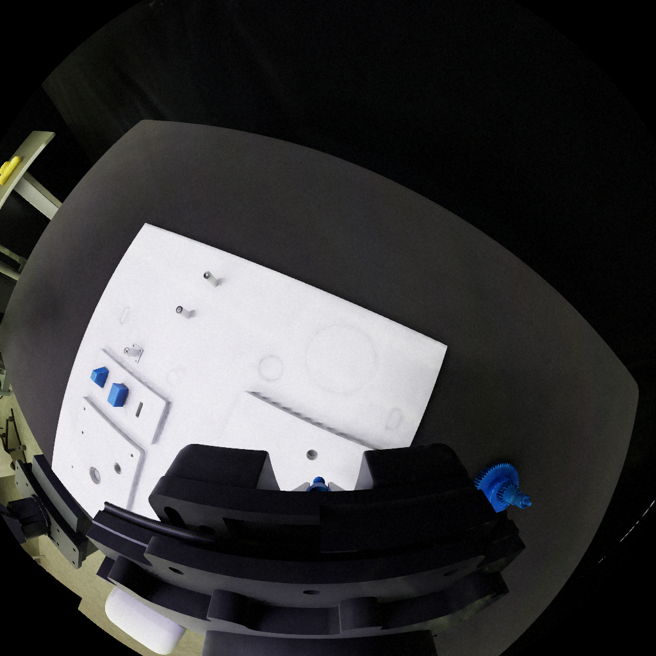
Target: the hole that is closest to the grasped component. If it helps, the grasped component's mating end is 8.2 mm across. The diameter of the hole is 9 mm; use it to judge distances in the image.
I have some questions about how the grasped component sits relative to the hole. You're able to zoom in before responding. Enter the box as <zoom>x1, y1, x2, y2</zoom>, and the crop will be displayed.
<zoom>280, 420, 380, 520</zoom>
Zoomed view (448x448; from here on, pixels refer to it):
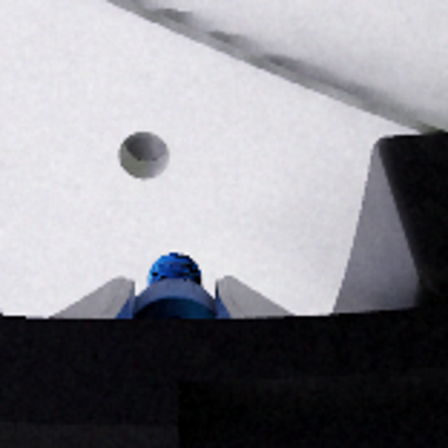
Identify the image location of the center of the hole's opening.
[144, 155]
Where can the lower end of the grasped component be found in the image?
[175, 276]
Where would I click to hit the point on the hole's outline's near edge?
[146, 132]
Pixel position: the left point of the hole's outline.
[119, 152]
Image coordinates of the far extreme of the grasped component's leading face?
[172, 300]
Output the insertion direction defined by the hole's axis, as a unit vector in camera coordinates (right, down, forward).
[-0.02, 0.24, 0.97]
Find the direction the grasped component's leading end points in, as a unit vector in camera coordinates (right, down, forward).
[-0.03, 0.27, 0.96]
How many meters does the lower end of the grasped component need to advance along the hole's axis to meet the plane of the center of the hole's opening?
Hard to tell when looking along the axis: about 0.0220 to 0.0450 m. A look from the side would help.
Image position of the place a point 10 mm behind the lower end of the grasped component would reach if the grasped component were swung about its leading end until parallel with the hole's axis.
[173, 298]
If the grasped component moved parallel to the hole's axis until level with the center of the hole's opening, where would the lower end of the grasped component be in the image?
[178, 209]
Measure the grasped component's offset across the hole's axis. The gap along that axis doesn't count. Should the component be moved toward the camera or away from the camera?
toward the camera
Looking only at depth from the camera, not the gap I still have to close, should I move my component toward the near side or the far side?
Toward the near side.
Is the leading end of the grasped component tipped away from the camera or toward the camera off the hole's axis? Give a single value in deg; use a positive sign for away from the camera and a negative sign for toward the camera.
2
